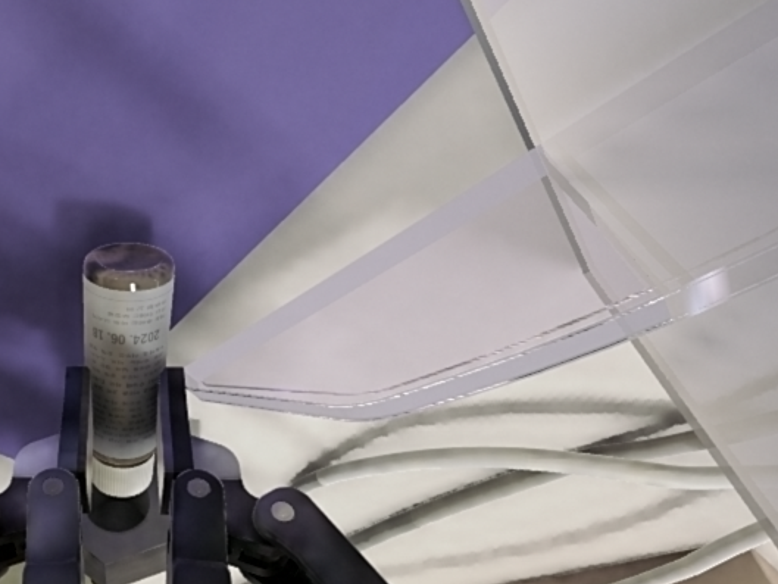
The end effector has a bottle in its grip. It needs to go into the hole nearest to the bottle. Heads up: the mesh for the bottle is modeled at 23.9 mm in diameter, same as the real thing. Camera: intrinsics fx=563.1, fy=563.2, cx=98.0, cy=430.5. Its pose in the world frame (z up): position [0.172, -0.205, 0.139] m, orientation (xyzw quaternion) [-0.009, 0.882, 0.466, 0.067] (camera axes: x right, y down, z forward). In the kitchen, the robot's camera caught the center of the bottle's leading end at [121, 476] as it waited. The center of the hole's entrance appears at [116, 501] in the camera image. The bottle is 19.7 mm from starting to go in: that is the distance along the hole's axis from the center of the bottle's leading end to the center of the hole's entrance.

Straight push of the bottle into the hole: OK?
Not yet. Tilt the bottle's rear end 2° left and 16° to the near side, pivoting on its leading end. Move the bottle 1.8 mm left. Then slide it straight in.
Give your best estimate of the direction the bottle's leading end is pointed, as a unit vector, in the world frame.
[0.01, 0.96, 0.29]
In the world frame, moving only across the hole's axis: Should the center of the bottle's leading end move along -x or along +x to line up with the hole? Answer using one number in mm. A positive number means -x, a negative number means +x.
-1.9
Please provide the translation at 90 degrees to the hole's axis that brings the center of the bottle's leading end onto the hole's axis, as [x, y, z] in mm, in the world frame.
[1.9, 0.0, -0.1]
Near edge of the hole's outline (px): [117, 532]
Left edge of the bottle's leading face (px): [90, 475]
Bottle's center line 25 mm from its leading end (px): [123, 418]
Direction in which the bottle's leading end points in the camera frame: [0.00, 0.78, 0.63]
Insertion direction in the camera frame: [0.04, 0.56, 0.82]
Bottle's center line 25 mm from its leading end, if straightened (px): [120, 435]
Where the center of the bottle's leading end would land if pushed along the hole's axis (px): [121, 502]
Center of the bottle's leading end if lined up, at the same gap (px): [115, 475]
